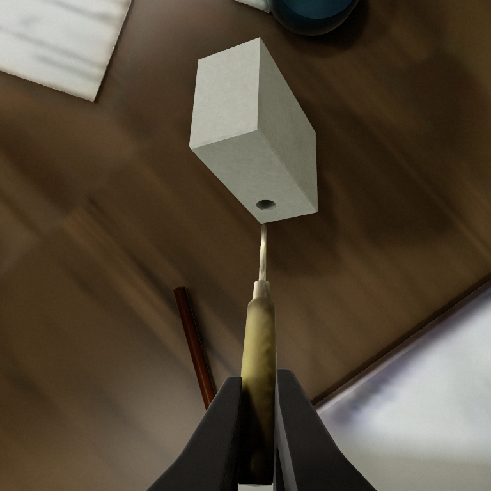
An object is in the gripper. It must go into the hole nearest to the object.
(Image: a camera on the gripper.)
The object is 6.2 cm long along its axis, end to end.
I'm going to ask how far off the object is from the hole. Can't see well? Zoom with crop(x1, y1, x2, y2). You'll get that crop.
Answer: crop(140, 110, 340, 310)
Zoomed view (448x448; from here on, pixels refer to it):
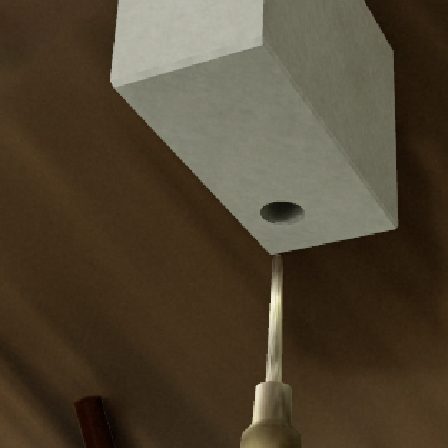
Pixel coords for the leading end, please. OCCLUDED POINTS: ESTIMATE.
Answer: (278, 253)
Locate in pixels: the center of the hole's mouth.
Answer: (282, 213)
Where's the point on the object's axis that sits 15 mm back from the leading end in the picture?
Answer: (274, 374)
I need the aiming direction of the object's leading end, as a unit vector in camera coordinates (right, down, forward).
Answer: [0.04, -0.90, 0.43]
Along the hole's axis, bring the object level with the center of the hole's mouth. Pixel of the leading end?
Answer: (279, 189)
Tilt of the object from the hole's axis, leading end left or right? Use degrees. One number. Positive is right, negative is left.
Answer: 0
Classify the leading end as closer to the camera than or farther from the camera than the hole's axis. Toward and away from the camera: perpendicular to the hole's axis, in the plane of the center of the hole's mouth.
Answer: Closer
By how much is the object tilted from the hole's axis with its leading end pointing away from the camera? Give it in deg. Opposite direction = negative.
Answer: -1
